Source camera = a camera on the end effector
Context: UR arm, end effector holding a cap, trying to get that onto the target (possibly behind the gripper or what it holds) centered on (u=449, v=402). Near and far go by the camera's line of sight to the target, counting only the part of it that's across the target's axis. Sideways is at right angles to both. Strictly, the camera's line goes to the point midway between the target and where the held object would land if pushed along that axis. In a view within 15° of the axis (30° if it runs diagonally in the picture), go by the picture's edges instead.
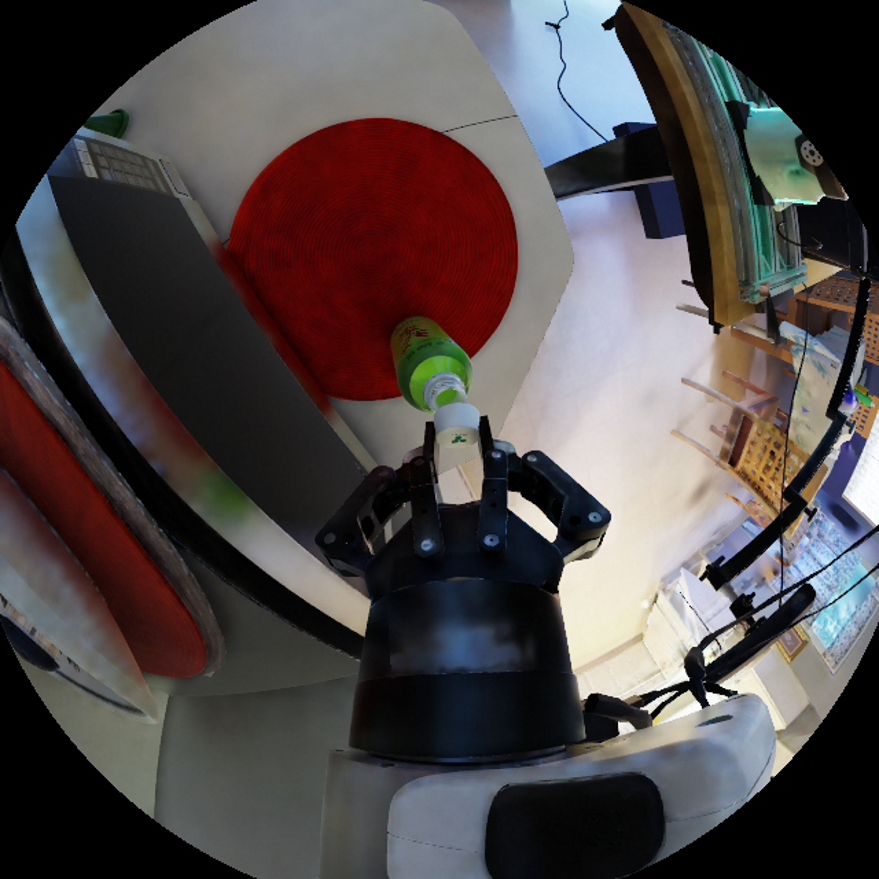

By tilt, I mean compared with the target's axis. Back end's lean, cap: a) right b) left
b
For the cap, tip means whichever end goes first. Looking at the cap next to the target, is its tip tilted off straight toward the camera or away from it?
Its tip is tilted off toward the camera.
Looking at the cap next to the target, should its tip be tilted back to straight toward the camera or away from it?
Its tip should be tilted back away from the camera.
